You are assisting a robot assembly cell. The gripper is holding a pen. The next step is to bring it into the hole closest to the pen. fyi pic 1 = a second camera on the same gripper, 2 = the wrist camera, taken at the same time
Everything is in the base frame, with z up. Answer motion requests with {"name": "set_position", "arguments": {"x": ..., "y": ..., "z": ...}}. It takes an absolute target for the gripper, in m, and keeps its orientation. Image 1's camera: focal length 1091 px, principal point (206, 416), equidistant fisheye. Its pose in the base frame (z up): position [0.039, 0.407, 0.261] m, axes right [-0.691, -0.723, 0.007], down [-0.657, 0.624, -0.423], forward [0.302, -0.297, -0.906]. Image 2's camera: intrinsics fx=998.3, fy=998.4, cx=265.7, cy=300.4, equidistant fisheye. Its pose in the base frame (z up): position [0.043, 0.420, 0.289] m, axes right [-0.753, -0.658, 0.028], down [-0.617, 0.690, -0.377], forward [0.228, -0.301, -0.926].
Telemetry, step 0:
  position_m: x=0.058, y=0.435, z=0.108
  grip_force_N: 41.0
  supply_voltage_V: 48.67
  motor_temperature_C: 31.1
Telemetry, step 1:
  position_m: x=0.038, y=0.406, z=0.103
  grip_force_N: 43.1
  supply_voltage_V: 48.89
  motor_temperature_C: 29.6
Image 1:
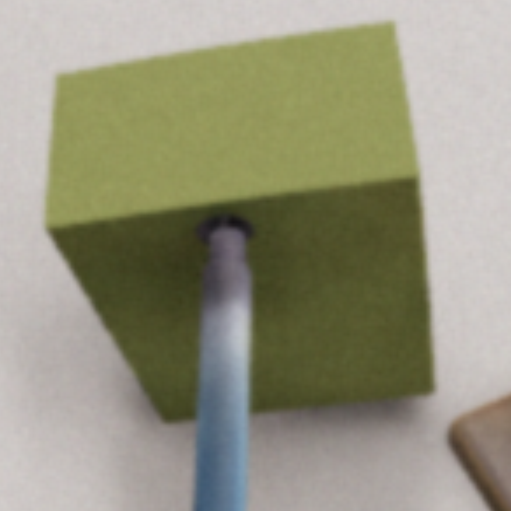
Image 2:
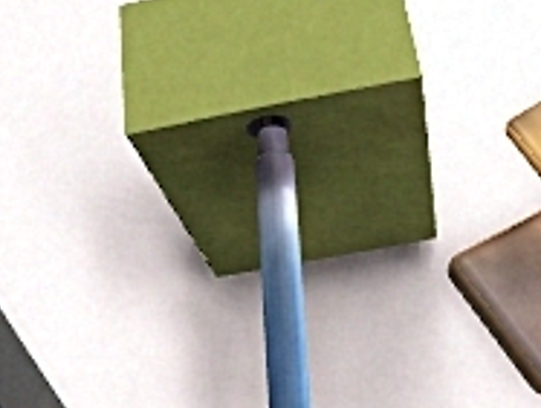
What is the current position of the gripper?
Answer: x=0.038, y=0.406, z=0.103
